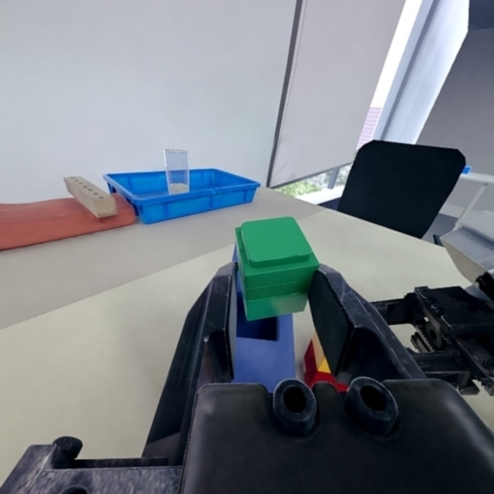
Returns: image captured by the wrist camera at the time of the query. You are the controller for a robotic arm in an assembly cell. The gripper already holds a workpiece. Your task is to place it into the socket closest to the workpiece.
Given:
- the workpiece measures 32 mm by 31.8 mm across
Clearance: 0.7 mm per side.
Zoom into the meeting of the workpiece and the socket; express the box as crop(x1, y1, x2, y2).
crop(210, 220, 370, 380)
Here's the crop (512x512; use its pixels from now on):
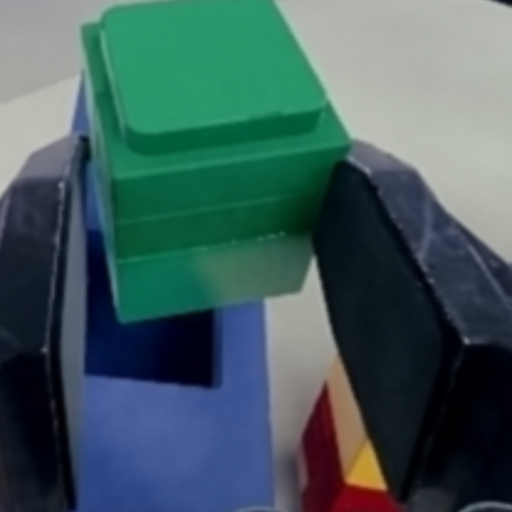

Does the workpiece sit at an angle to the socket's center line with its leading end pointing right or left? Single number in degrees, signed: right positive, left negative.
-0.1

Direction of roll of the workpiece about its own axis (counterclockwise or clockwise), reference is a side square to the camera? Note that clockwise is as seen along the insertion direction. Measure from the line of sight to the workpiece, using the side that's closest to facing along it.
Counterclockwise

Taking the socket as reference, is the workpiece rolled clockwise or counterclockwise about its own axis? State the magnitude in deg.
Counterclockwise, 15.8°

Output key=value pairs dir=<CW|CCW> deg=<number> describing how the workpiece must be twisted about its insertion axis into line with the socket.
dir=CW deg=15.8

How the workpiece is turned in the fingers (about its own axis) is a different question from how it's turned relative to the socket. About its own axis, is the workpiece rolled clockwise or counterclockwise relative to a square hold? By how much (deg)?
Counterclockwise, 8.9°

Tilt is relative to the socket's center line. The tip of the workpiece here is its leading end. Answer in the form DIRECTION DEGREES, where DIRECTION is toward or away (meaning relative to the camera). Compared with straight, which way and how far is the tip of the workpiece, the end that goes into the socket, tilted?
toward 4.1

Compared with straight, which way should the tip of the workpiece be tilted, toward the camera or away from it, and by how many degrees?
Away from the camera, 4.1°

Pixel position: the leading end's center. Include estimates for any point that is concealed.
(189,229)

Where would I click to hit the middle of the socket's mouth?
(145,301)

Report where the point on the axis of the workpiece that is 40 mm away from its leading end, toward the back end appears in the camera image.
(204,68)

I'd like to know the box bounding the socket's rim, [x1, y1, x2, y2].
[58, 228, 222, 389]

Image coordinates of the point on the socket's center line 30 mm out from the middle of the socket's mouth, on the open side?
(145,233)

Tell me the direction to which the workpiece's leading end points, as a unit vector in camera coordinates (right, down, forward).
[0.02, 0.72, 0.69]

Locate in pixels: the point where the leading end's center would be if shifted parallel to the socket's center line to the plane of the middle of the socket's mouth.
(182,299)

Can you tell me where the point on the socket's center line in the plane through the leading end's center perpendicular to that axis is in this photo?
(145,231)
